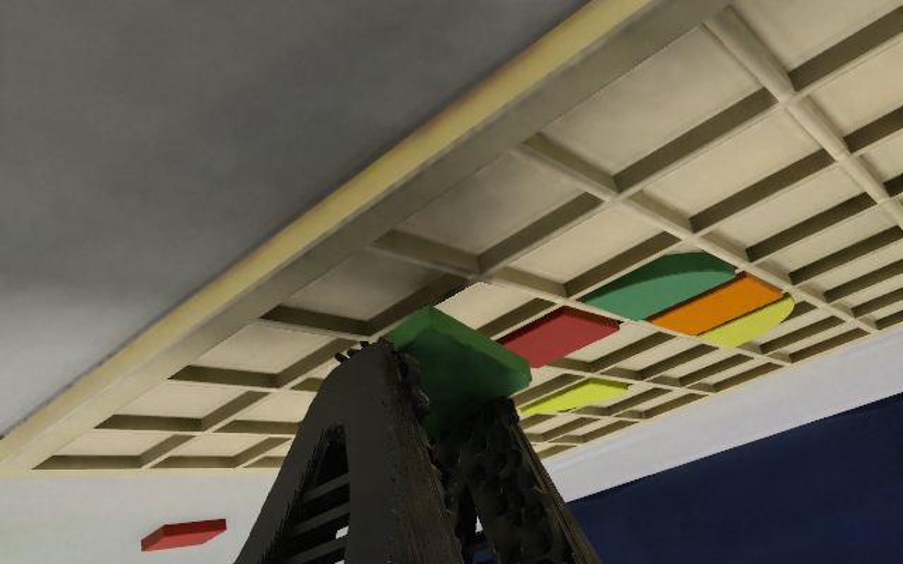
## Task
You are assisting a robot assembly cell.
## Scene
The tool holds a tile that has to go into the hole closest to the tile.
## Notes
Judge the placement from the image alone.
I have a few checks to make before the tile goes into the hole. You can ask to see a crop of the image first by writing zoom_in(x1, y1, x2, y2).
zoom_in(210, 0, 740, 530)
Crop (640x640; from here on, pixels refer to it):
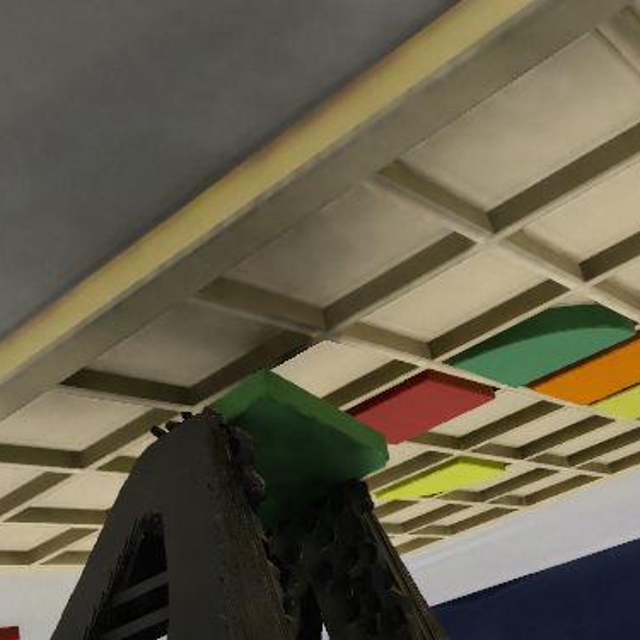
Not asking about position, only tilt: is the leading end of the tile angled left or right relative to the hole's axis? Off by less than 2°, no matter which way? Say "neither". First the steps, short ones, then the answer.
Leading end at (265,444)
10 mm back along its center line: (271,502)
If it were straight, that would be at (280,509)
The difference has a component of 7.3 px left
At about 7.0 px/mm, that's 7.3 / 7.0 = 1.0 mm
Its tail end leans asin(1.0 / 10) = 6° that way, so its leading end points right
So: right
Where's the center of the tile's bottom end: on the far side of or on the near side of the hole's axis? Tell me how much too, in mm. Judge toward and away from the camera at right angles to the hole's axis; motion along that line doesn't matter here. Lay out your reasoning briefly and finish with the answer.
Leading end at (265,444), hole at (188,360)
Gap along the axis ≈ 14.0 mm
Pushed straight in, it lands at (245,360)
Its miss has a component of 13.0 px to the far side
Scale that way ≈ 2.63 px/mm
Offset = 13.0 / 2.63 = 4.9 mm
So: far side, 4.9 mm
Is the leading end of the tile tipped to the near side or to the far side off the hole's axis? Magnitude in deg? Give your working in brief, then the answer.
If it were straight, the tile would be seen about 72° from end-on
It's seen about 54° from end-on
Its tail end leans 72 - 54 = 18° to the near side, so its leading end points to the far side
So: far side, 18°
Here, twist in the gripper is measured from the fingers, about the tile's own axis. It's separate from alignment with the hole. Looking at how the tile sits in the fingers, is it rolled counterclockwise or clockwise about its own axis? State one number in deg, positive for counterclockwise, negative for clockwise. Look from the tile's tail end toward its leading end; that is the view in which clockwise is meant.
-1
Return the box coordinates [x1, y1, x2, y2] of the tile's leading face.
[141, 364, 386, 510]
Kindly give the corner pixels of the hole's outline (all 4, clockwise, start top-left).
(56,384), (183,298), (315,336), (192,407)
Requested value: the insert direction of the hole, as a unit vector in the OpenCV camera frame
[-0.23, -0.89, 0.40]
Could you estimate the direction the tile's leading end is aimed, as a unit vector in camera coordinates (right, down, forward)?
[-0.11, -0.74, 0.67]
